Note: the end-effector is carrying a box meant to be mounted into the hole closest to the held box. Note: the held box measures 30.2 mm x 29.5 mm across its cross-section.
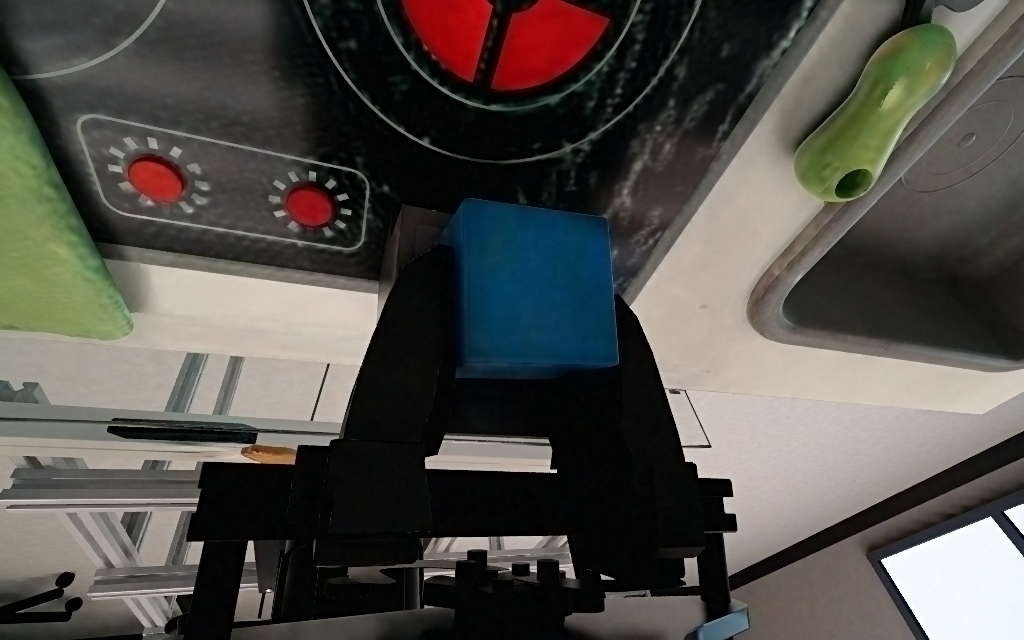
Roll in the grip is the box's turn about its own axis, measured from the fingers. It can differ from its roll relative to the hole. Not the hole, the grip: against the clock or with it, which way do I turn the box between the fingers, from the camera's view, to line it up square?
with
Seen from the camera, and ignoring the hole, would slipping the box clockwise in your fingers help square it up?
Yes
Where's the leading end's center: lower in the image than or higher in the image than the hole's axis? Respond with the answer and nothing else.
lower
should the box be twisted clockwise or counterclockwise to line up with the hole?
clockwise
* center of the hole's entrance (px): x=492, y=314
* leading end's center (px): x=491, y=317
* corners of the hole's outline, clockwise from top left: x=431, y=240, x=554, y=262, x=552, y=385, x=419, y=374
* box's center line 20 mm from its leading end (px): x=522, y=296
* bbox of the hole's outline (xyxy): [419, 240, 554, 385]
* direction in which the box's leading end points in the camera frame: [-0.36, 0.20, 0.91]
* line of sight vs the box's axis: 22°
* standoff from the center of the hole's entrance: 2 mm
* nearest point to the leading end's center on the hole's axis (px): x=495, y=312
